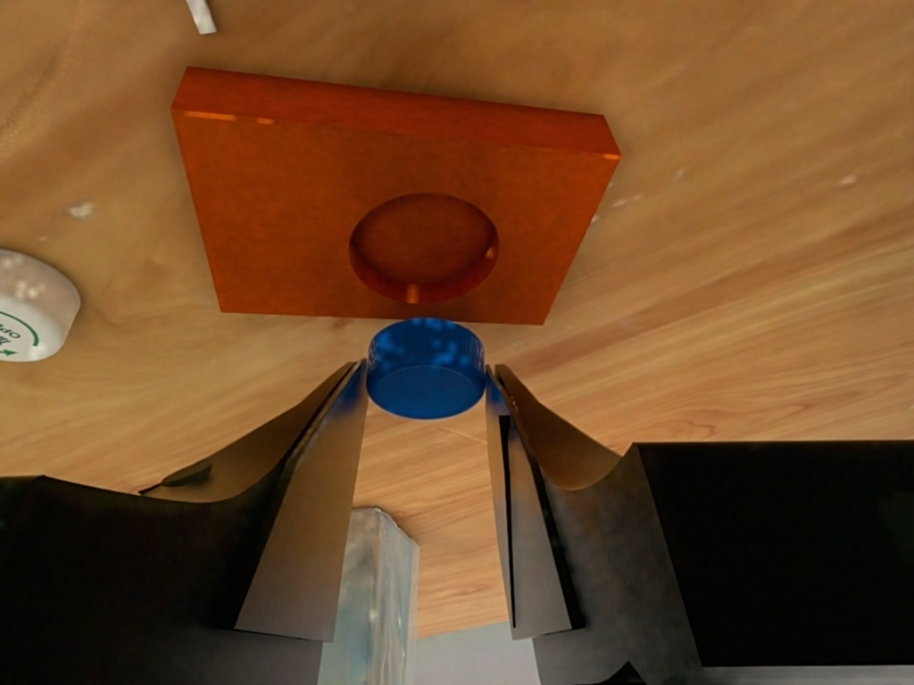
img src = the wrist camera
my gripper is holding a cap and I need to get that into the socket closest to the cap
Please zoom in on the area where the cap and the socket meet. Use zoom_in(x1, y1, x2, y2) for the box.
zoom_in(210, 100, 550, 440)
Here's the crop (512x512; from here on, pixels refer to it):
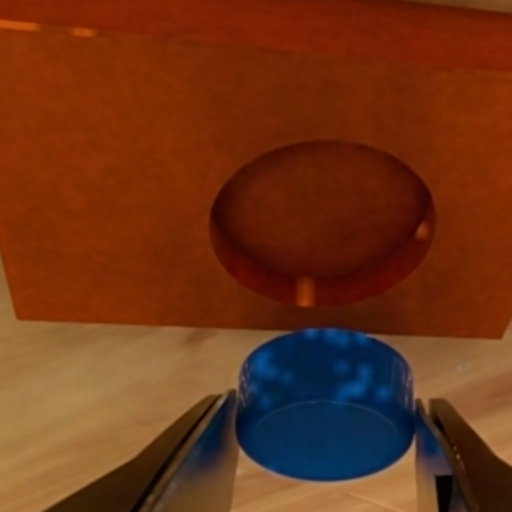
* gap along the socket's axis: 12.5 mm
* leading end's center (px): [326, 383]
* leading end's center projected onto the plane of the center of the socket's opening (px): [322, 327]
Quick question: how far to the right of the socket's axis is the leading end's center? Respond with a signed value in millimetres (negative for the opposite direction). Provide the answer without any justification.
-1.4
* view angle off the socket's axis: 44 deg
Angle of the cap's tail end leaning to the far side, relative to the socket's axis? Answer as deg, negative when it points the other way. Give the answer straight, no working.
0
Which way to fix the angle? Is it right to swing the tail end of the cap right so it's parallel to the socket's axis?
yes
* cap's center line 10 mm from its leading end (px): [325, 432]
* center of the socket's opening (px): [323, 232]
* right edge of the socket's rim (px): [436, 224]
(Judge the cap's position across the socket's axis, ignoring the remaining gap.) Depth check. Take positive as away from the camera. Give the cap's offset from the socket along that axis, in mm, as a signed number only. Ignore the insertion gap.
+24.0
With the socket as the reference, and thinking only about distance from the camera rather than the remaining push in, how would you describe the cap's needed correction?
Closer to the camera
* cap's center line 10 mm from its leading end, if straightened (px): [329, 432]
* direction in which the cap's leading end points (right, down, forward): [-0.02, -0.80, 0.60]
